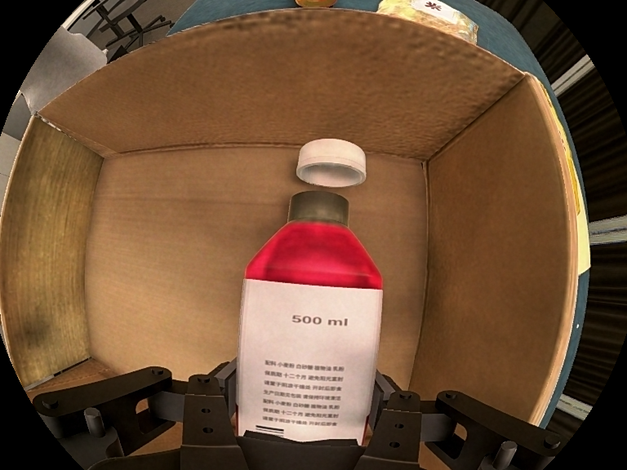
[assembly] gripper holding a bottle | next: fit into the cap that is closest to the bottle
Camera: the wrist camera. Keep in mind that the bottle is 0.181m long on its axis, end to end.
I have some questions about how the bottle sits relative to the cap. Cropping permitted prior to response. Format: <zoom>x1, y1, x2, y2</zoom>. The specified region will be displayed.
<zoom>120, 100, 490, 470</zoom>
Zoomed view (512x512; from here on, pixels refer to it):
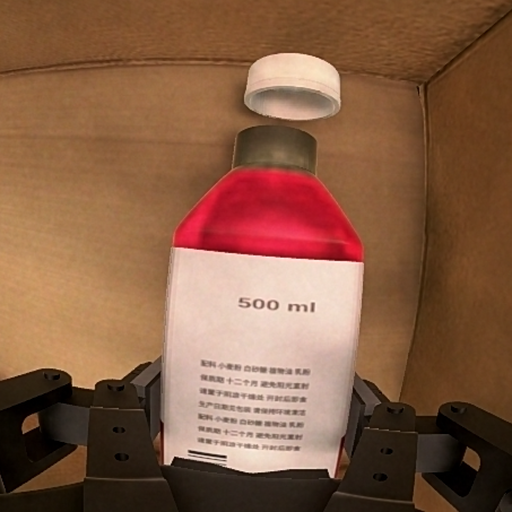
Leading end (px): [276, 143]
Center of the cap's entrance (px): [292, 105]
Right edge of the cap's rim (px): [334, 109]
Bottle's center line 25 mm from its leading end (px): [271, 200]
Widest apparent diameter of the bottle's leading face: 82 px
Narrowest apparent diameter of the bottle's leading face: 33 px
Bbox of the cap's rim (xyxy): [250, 88, 335, 119]
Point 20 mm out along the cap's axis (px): [288, 150]
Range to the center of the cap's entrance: 13.8 cm
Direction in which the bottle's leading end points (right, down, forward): [0.08, -0.96, 0.27]
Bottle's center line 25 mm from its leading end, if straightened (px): [271, 202]
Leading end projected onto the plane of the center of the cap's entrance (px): [279, 105]
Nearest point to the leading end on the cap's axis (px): [289, 144]

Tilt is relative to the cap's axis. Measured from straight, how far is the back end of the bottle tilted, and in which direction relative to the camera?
9.7°, toward the camera

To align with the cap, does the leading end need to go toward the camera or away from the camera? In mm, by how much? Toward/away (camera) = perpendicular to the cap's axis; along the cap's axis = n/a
1.0 mm toward

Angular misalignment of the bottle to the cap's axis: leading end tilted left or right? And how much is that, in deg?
0.6° left

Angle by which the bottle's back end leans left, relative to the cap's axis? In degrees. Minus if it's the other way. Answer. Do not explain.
-0.6
